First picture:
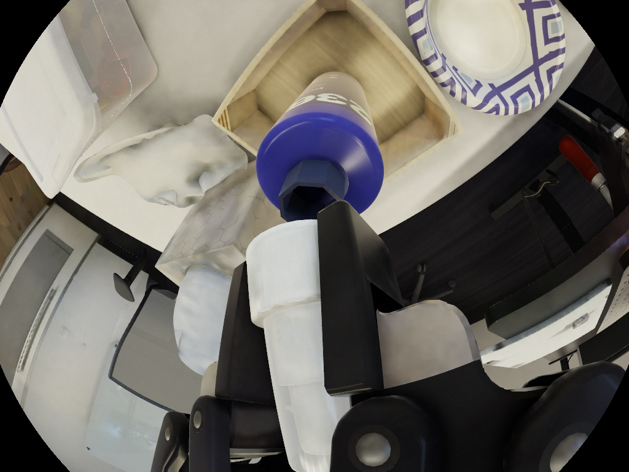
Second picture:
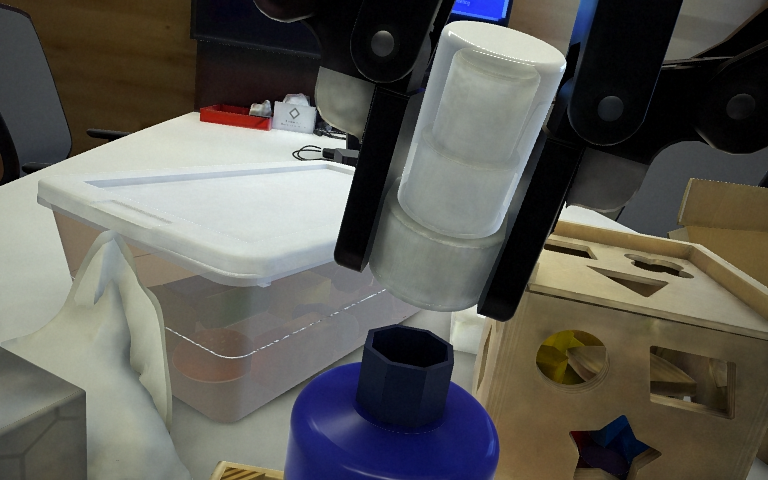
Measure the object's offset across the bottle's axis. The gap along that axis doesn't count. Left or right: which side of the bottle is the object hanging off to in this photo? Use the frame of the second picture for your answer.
right

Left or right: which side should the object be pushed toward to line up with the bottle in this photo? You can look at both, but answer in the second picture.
left

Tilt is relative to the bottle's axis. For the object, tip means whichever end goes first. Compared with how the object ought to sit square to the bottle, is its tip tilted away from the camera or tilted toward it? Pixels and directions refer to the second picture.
Away from the camera

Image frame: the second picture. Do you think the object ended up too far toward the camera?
No

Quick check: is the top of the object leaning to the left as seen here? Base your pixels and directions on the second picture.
No.

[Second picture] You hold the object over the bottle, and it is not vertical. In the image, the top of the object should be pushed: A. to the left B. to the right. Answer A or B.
A

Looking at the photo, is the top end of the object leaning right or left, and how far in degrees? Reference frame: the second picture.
Right, 6°
